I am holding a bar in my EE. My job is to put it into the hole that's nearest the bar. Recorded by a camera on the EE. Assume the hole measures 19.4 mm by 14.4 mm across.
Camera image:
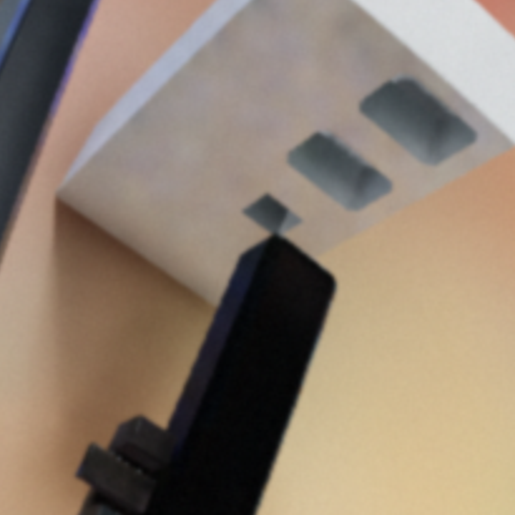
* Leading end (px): (292, 262)
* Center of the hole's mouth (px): (339, 172)
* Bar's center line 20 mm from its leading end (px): (257, 352)
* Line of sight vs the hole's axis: 48 degrees
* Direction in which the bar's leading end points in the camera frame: [0.34, -0.81, 0.48]
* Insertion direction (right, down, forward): [0.35, -0.82, 0.46]
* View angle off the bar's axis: 53 degrees
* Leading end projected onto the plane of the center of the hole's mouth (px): (333, 157)
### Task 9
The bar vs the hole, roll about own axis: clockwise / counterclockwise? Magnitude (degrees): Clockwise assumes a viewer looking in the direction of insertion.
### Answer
Clockwise, 1 degree
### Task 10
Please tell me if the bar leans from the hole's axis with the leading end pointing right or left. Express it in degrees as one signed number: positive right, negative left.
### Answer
0
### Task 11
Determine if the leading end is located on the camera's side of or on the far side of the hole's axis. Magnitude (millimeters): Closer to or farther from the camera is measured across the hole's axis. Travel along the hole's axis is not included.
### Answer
Camera's side, 3.5 mm
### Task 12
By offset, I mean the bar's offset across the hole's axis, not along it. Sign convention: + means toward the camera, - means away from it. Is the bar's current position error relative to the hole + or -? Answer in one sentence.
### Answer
The error is +.
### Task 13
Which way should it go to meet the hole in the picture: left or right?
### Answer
Right
